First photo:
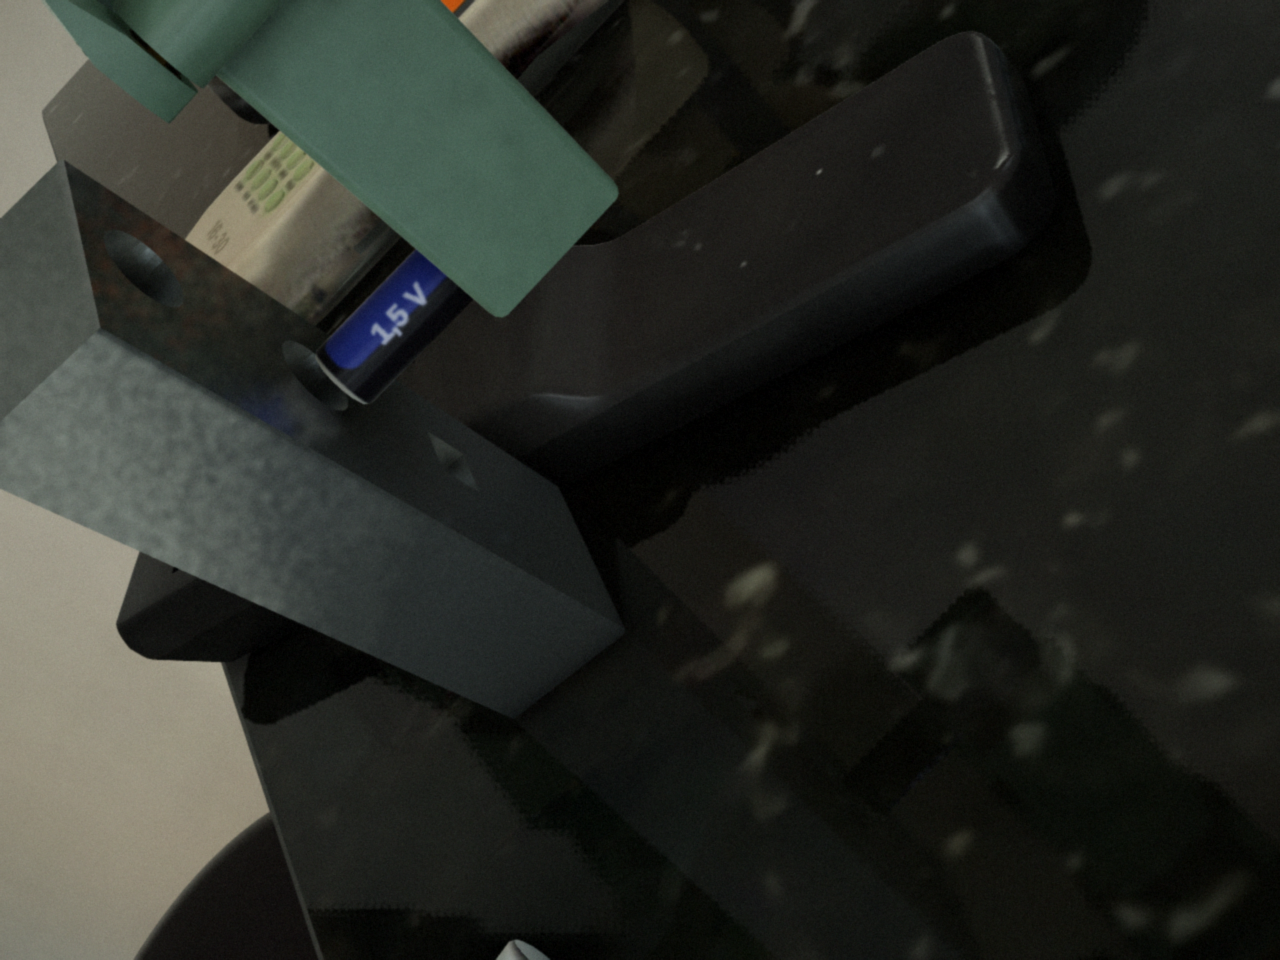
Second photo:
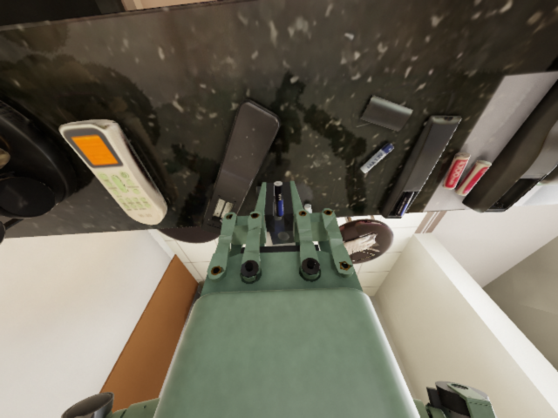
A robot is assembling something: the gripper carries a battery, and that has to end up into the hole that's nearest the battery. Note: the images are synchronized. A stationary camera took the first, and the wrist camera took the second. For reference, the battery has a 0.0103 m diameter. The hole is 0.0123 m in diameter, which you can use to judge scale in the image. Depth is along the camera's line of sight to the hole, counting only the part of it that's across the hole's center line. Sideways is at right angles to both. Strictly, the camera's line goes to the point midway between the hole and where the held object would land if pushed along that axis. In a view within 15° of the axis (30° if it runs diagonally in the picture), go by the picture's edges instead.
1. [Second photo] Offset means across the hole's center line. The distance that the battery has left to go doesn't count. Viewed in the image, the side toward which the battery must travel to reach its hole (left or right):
Left

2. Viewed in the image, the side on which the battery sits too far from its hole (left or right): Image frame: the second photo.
Right

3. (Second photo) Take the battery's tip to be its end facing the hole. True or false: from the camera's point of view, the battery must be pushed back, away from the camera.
False

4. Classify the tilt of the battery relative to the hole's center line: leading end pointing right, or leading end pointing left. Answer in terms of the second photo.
Right

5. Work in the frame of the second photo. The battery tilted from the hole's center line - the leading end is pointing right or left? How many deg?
12° right
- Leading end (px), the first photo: (339, 381)
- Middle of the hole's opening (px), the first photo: (315, 375)
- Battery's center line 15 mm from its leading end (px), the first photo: (415, 303)
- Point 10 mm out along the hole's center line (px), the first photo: (367, 329)
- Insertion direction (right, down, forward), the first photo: [-0.76, 0.61, 0.24]
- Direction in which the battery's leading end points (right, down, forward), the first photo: [-0.71, 0.70, 0.06]
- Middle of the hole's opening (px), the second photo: (276, 216)
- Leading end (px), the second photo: (279, 214)
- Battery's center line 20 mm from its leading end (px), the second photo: (279, 201)
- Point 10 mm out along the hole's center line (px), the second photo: (278, 210)
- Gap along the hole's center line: 2.7 mm
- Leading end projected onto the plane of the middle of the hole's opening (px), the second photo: (279, 216)
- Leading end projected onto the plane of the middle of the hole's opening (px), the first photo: (325, 393)
